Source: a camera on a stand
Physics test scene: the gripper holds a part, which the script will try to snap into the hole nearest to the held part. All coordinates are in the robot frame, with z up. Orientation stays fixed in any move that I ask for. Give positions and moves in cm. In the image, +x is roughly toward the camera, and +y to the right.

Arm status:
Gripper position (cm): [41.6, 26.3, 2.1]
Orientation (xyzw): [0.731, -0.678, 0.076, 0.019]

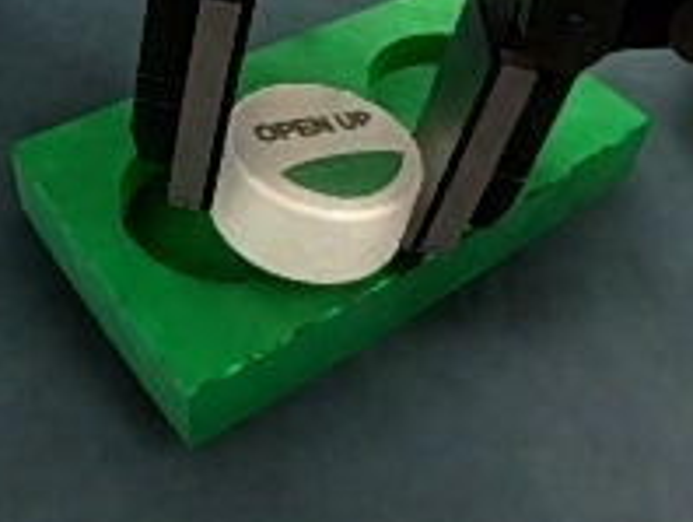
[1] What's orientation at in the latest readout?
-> [0.731, -0.678, 0.076, 0.019]

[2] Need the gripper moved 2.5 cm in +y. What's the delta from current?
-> [0.0, 2.5, 0.0]

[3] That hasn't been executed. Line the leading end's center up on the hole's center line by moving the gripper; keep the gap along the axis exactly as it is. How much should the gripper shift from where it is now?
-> [-0.3, -1.3, 0.0]
